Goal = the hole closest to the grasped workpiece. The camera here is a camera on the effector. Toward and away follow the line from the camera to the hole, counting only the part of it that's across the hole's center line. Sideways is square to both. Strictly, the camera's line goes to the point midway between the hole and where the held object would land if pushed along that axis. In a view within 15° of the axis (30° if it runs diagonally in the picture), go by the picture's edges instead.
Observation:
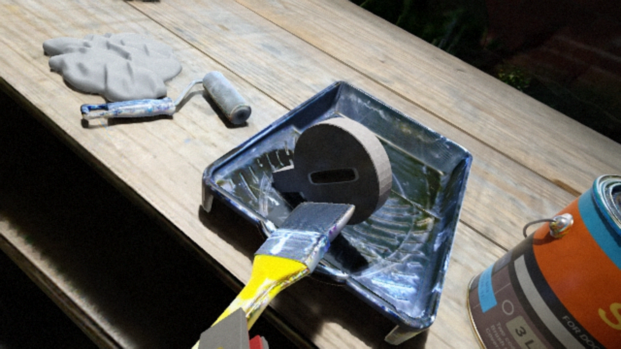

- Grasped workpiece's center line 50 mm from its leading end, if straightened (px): (282, 234)
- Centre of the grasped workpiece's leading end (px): (327, 205)
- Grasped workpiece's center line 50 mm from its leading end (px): (294, 246)
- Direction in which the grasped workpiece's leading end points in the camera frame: [0.49, -0.50, 0.72]
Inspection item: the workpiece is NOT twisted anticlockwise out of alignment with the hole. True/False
True
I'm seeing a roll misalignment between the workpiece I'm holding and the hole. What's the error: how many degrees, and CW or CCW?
9° CW
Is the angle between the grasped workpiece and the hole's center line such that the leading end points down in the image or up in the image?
Up
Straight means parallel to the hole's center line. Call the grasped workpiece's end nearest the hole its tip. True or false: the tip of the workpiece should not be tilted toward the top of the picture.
True
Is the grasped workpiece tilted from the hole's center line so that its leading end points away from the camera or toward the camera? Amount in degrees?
Away, 4°
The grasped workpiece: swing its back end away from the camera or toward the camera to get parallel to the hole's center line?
Away
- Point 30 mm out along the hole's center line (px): (308, 189)
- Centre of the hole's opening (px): (331, 176)
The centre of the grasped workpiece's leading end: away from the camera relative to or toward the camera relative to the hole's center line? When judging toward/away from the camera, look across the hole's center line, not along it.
Toward
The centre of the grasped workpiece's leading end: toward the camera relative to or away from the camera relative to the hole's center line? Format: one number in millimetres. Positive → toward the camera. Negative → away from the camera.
7.0
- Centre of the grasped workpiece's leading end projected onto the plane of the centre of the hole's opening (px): (347, 192)
